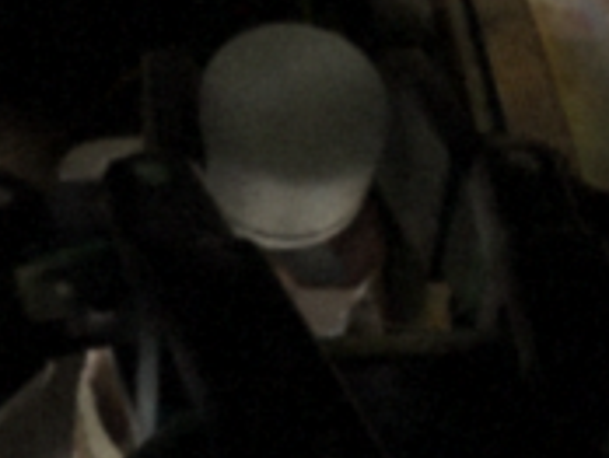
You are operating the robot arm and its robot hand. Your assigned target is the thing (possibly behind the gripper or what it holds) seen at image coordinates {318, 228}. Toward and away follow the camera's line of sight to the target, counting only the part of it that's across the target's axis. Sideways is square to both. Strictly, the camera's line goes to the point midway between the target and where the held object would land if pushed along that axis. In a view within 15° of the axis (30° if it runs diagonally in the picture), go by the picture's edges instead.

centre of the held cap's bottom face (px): (278, 164)
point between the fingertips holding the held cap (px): (282, 99)
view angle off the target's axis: 37 degrees
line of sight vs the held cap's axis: 30 degrees
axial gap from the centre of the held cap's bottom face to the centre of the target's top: 10 mm
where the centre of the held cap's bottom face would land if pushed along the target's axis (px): (264, 197)
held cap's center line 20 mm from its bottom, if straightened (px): (309, 86)
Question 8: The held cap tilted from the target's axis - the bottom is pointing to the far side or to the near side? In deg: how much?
far side, 9 degrees
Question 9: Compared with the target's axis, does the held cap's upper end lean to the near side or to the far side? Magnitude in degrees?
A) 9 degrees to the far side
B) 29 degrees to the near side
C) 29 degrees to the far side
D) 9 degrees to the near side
D
